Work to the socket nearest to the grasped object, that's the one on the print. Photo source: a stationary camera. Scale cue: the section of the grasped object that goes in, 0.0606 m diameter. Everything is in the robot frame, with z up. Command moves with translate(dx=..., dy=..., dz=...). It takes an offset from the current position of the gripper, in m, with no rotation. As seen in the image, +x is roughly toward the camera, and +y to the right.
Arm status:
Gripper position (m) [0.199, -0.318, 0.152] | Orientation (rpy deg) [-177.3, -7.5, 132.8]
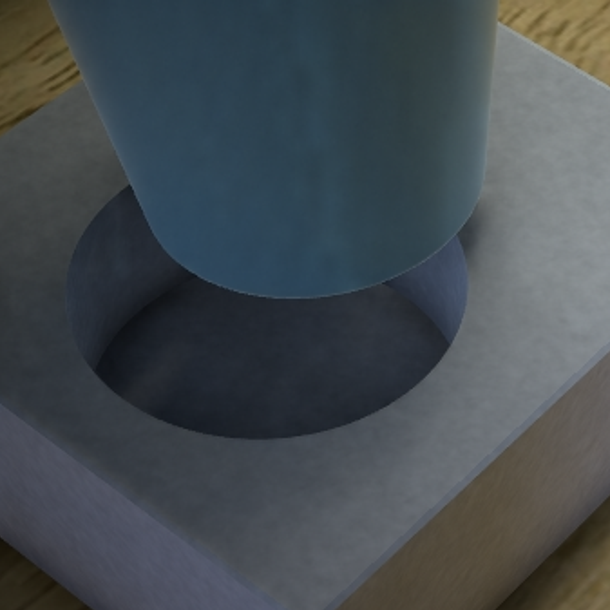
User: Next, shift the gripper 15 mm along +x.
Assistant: translate(dx=0.015, dy=0.000, dz=0.000)
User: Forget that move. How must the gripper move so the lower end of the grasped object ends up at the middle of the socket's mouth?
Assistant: translate(dx=0.014, dy=-0.009, dz=-0.005)
